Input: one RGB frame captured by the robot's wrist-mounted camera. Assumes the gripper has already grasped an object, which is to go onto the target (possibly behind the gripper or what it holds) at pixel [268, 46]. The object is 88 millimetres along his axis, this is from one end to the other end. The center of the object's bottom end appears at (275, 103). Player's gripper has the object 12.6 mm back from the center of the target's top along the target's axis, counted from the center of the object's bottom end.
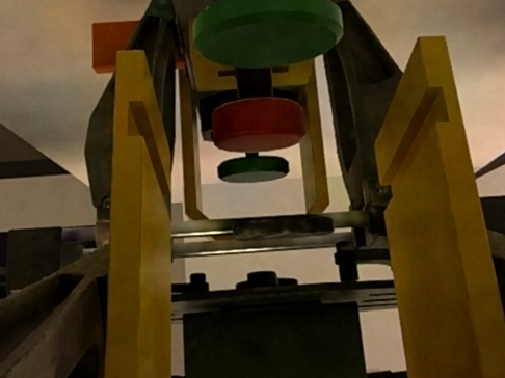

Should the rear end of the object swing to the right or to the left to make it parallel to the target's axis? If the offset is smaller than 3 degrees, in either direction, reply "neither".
neither
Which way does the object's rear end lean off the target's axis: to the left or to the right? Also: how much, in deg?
1 degree left
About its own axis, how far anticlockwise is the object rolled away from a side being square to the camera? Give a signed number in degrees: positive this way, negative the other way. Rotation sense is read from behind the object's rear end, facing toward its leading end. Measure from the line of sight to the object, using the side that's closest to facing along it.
-4
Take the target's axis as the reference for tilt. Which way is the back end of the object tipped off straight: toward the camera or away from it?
The back end is tipped toward the camera.
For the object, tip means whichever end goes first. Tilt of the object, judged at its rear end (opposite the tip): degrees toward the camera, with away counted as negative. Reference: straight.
11°
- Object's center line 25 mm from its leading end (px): (284, 219)
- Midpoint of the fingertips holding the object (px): (288, 280)
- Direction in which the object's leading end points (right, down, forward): [-0.04, -0.89, 0.46]
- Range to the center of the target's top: 15.4 cm
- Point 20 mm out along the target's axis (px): (276, 137)
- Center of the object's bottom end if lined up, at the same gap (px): (273, 103)
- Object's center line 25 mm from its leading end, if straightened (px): (286, 224)
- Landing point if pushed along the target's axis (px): (270, 47)
